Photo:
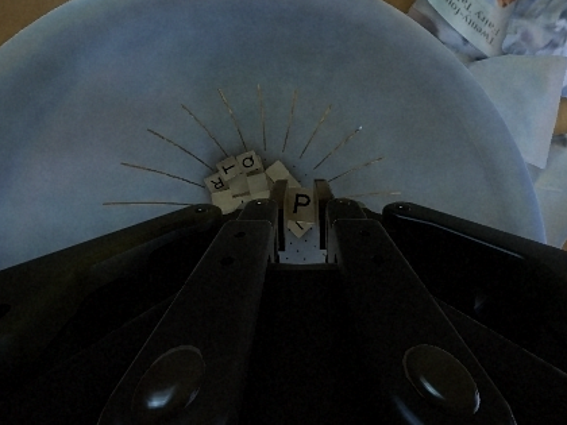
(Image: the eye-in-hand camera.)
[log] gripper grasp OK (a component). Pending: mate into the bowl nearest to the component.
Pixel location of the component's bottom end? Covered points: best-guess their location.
[302, 205]
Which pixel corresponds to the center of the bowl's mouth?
[261, 229]
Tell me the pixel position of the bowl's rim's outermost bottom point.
[258, 397]
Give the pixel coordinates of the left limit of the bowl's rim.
[96, 232]
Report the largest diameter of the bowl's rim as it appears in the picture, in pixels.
316 px
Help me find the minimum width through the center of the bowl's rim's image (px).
301 px
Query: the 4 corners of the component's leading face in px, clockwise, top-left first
[288, 187], [320, 191], [317, 224], [283, 220]
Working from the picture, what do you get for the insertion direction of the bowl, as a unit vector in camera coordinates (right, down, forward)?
[-0.09, 0.10, 0.99]
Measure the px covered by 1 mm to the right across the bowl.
1.5
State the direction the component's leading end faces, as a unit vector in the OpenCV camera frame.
[0.02, 0.34, 0.94]
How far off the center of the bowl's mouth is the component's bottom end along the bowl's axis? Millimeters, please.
Hard to tell from nearly end-on: probably 18 to 35 mm. A look from the side would settle it.
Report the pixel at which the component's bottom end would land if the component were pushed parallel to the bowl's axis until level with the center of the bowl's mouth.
[297, 202]
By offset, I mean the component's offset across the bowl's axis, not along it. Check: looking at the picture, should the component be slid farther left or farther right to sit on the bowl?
Farther left
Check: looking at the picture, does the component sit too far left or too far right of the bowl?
Too far right
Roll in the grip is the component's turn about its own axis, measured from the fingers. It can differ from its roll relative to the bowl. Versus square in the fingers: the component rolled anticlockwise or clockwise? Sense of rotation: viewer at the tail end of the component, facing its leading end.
clockwise
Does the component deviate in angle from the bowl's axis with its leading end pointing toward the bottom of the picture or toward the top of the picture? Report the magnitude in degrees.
Can't tell exactly from this view: somewhere between 22° up and 24° down. A closer look or another angle would help.
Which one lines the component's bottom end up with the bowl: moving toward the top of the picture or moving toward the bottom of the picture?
down
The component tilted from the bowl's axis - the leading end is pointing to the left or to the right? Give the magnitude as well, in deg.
Unclear from this view: somewhere between 15° left and 31° right. I'd look again from closer, or from another side.
